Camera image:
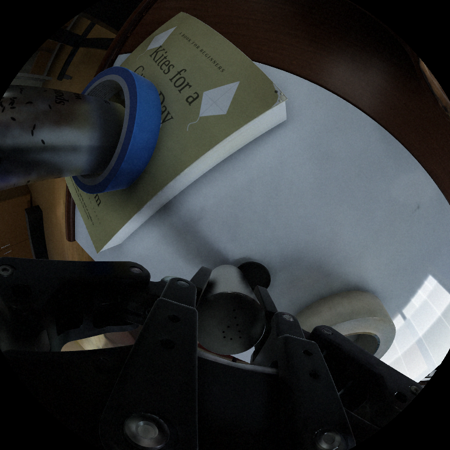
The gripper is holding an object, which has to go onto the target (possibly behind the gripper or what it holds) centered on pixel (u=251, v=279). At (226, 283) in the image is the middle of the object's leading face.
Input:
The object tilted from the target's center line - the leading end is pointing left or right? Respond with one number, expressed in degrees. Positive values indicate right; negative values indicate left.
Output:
-9
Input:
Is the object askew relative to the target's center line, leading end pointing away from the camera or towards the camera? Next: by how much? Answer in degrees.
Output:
Away, 25°
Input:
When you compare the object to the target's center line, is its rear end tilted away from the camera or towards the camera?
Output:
Towards
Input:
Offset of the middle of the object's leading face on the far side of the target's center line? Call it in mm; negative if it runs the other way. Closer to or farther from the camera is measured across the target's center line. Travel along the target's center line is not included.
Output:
+6.0
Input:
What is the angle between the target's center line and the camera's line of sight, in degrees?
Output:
34°
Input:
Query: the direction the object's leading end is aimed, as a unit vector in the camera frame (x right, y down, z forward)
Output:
[0.00, 0.08, 1.00]
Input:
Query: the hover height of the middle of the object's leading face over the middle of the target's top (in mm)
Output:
8.8 mm
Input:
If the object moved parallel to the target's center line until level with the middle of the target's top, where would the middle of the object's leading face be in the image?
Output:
(229, 277)
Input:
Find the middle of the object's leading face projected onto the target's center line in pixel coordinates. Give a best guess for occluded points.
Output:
(250, 285)
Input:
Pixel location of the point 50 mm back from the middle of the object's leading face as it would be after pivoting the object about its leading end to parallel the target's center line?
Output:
(204, 325)
